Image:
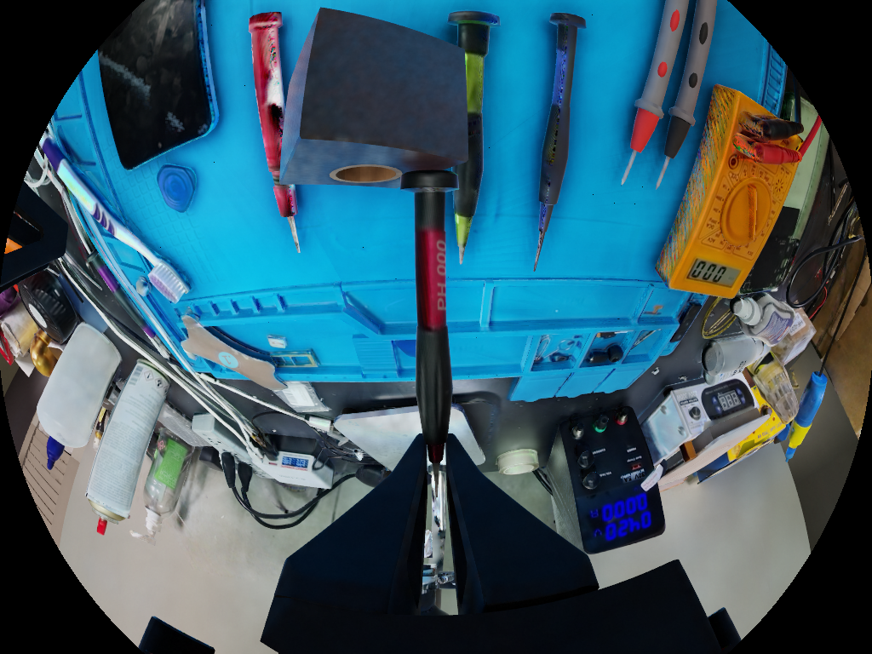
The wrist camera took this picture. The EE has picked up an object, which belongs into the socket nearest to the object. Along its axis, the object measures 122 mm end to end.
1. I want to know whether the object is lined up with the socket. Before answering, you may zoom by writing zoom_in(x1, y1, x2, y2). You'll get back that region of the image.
zoom_in(240, 90, 530, 380)
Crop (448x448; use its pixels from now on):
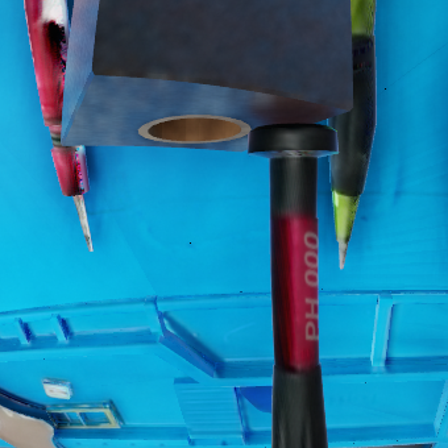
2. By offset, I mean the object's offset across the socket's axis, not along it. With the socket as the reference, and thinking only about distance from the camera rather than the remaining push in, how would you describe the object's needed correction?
Further from the camera
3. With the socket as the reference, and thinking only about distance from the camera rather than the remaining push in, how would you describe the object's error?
Closer to the camera than the target
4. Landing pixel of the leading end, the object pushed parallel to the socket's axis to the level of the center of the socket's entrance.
(292, 117)
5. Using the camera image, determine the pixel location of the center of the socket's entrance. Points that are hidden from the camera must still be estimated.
(194, 130)
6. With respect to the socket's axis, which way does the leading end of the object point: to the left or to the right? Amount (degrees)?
Left, 2 degrees
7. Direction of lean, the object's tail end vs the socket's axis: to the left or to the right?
Right
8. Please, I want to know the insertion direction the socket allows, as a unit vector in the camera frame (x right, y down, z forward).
[0.00, -0.97, -0.24]
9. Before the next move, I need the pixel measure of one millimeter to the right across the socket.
5.6
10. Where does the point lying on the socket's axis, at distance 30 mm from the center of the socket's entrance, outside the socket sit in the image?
(195, 295)
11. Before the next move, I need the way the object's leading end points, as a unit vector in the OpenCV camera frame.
[-0.02, -0.92, -0.39]
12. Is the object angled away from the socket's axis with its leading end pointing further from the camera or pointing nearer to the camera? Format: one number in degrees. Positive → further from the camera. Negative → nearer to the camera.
-9
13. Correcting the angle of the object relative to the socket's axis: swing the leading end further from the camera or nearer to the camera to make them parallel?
Further
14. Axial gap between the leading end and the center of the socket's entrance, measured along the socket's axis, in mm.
1.8 mm
